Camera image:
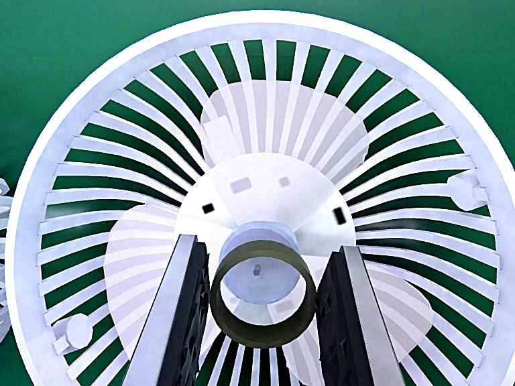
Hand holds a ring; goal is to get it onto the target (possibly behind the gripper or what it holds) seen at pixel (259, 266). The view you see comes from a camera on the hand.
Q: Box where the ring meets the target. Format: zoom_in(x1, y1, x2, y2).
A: zoom_in(170, 200, 340, 370)
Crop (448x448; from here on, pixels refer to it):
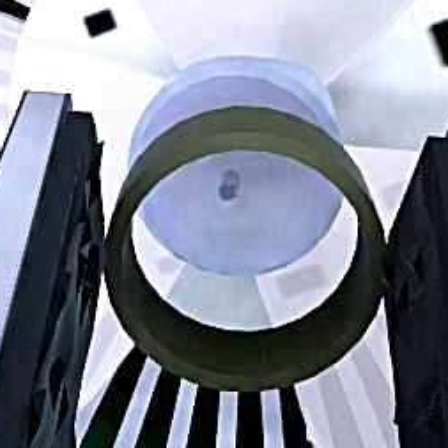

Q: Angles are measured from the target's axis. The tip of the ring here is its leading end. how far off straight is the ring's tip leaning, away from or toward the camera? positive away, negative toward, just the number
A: -6°

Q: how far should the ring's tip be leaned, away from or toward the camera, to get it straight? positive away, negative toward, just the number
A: +6°
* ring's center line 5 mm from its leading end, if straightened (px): (242, 248)

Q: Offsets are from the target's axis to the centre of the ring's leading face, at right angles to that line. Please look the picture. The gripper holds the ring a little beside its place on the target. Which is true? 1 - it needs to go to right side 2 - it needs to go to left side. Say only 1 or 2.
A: 2

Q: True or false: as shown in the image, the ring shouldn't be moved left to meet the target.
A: False
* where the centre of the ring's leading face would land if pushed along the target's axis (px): (252, 172)
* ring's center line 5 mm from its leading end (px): (245, 253)
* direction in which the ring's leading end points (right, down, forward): [0.01, -0.18, 0.98]
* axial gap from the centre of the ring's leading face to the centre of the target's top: 20 mm
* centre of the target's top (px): (235, 174)
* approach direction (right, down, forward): [0.07, -0.07, 1.00]
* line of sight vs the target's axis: 18 deg
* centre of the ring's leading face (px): (244, 229)

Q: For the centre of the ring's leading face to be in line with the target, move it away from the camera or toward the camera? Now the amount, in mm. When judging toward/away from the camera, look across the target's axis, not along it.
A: away, 1 mm

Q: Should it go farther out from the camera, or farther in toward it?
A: Farther out from the camera, 1 mm.
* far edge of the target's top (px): (218, 276)

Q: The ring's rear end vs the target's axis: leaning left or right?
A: right

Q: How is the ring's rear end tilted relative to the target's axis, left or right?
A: right
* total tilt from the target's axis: 7 deg
